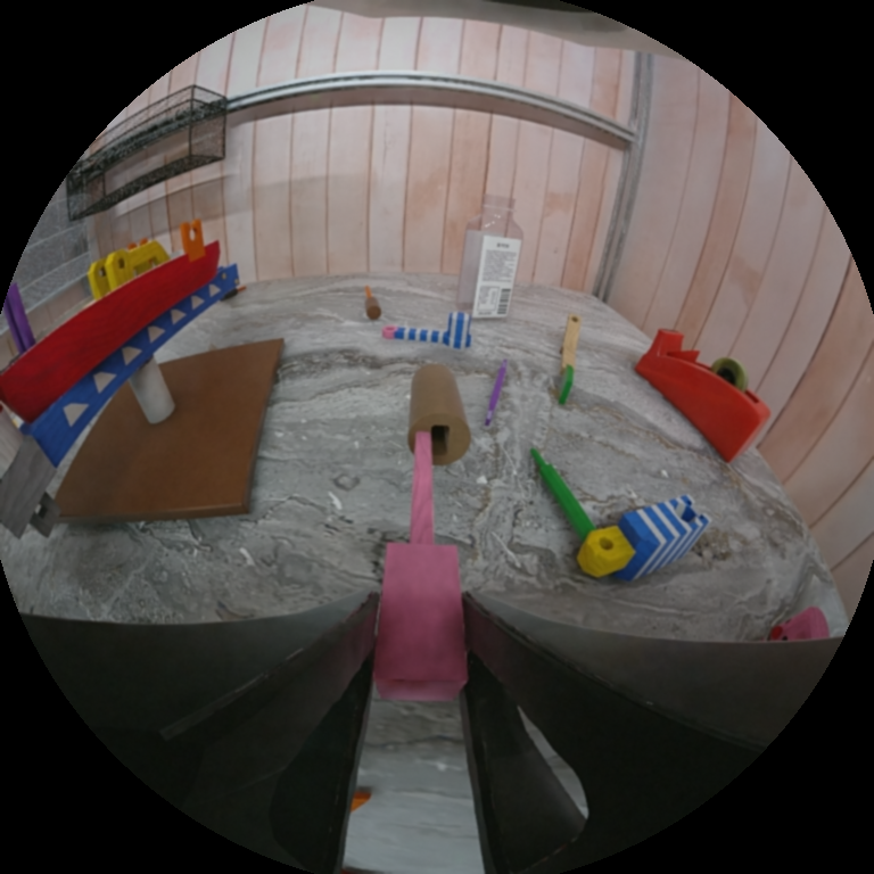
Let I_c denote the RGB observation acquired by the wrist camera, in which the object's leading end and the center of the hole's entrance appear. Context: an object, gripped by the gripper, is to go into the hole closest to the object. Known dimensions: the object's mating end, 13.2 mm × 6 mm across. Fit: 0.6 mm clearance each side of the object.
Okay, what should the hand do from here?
Turn the object 2° anticlockwise, as seen from its tail end. Move the object 7 mm to the right. Then push it straight in.
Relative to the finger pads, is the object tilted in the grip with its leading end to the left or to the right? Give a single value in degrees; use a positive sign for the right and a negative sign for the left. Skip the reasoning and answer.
-1
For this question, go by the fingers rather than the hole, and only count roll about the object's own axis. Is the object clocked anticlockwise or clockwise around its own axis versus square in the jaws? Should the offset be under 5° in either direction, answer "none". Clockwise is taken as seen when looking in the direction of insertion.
none
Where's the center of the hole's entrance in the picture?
(439, 440)
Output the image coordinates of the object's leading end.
(422, 441)
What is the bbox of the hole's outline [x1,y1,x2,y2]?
[429, 424, 449, 455]
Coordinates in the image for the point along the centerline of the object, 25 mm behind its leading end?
(421, 480)
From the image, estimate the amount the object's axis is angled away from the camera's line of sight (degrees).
31
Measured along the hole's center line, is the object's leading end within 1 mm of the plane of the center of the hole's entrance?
yes
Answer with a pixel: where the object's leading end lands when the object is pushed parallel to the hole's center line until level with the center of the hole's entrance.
(422, 441)
